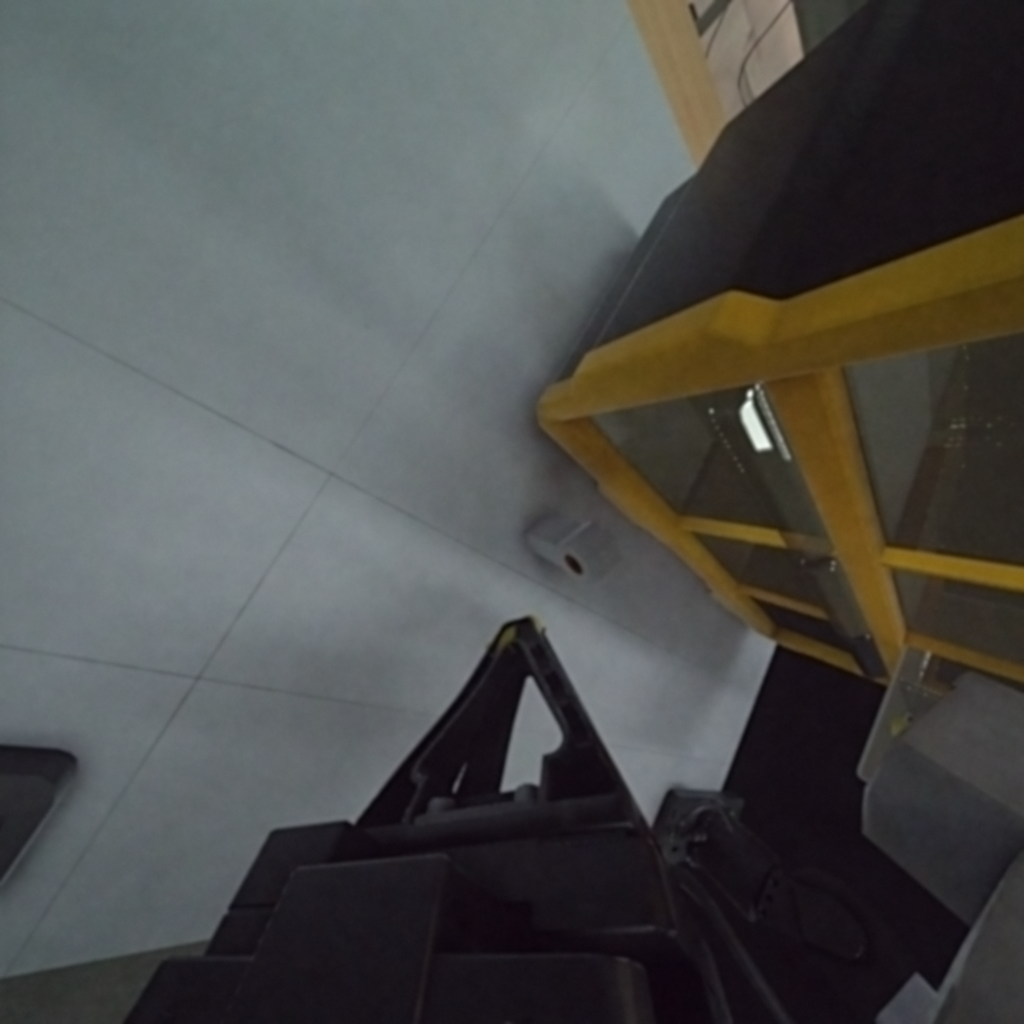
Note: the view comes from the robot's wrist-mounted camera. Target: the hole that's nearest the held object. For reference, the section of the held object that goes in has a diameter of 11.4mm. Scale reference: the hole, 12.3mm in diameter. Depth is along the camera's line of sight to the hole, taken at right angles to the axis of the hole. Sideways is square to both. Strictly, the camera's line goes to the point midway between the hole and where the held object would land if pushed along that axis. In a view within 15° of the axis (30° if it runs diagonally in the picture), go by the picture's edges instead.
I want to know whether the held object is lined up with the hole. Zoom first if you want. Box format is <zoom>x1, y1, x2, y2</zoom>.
<zoom>490, 540, 620, 670</zoom>
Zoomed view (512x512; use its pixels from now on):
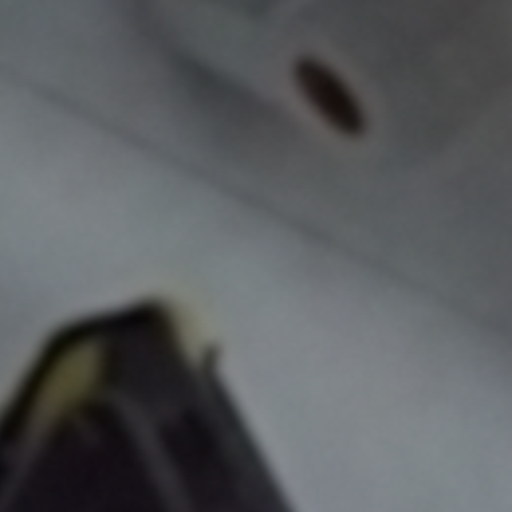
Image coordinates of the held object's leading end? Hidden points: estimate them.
(190, 312)
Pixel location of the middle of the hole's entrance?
(328, 96)
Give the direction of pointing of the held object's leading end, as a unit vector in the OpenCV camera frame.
[0.77, -0.54, 0.34]
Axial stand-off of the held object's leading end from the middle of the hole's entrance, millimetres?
31.7 mm
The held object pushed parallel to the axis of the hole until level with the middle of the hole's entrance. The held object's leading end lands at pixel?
(386, 140)
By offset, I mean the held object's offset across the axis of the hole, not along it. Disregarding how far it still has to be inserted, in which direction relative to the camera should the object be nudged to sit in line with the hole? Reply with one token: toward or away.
away
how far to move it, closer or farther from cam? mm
farther, 4.3 mm
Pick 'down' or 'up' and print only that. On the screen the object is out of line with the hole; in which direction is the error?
down
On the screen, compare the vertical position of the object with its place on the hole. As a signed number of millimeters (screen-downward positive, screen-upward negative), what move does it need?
-8.3 mm
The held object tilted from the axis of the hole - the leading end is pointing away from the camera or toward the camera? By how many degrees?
2 deg toward
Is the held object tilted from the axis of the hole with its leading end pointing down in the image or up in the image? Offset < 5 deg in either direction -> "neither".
neither
